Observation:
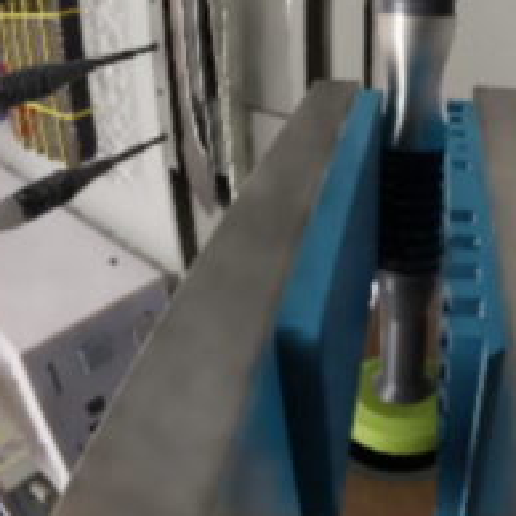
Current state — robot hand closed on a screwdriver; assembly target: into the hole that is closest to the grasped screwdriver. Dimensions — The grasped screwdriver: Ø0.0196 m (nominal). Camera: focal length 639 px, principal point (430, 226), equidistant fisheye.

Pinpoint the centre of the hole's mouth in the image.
(399, 423)
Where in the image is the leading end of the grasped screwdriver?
(402, 413)
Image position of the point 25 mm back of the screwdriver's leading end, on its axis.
(406, 271)
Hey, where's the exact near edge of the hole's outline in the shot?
(399, 473)
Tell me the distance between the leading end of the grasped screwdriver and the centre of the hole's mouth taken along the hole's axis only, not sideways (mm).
2 mm
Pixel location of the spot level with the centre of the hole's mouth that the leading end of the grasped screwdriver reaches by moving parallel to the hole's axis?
(402, 422)
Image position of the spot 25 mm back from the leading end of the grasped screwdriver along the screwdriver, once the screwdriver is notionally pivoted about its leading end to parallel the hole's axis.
(403, 276)
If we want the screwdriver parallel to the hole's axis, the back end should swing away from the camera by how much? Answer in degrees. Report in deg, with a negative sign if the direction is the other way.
-3
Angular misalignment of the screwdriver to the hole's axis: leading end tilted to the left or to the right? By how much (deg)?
Left, 1 degree
